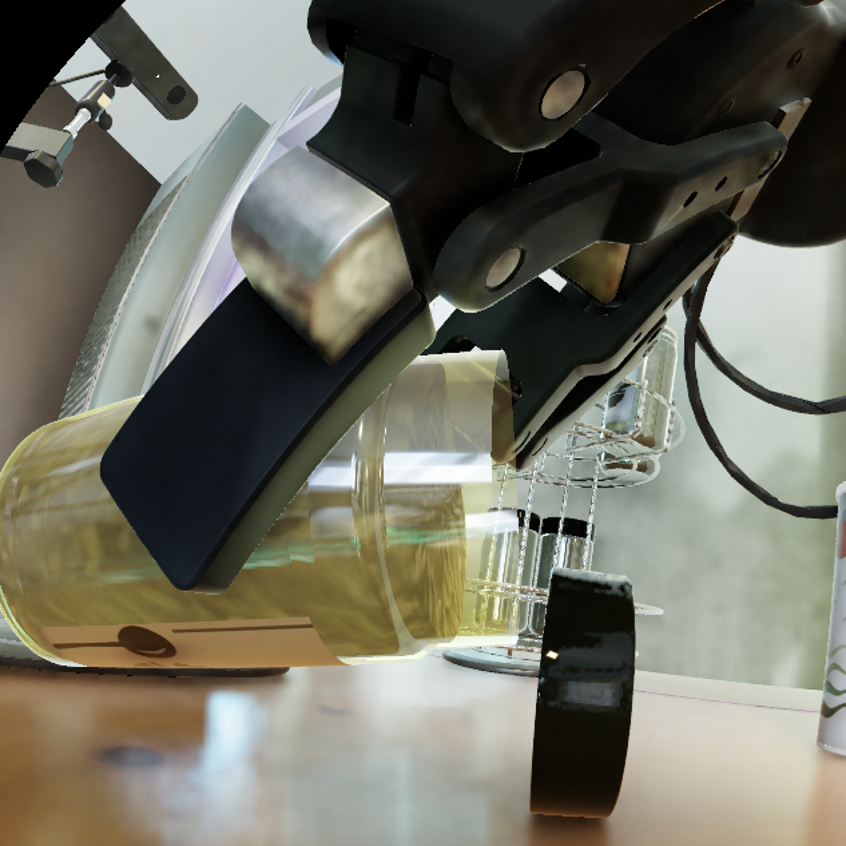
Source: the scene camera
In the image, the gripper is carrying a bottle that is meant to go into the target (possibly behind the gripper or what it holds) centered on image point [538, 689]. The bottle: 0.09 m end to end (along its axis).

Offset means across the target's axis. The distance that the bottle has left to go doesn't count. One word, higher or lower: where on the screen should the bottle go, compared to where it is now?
lower

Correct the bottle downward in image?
Yes

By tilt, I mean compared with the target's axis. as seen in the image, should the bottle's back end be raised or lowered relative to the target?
it should be raised.

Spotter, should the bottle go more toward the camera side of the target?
No

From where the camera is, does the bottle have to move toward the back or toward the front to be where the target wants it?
back

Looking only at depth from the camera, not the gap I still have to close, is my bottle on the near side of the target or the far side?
It's on the near side.
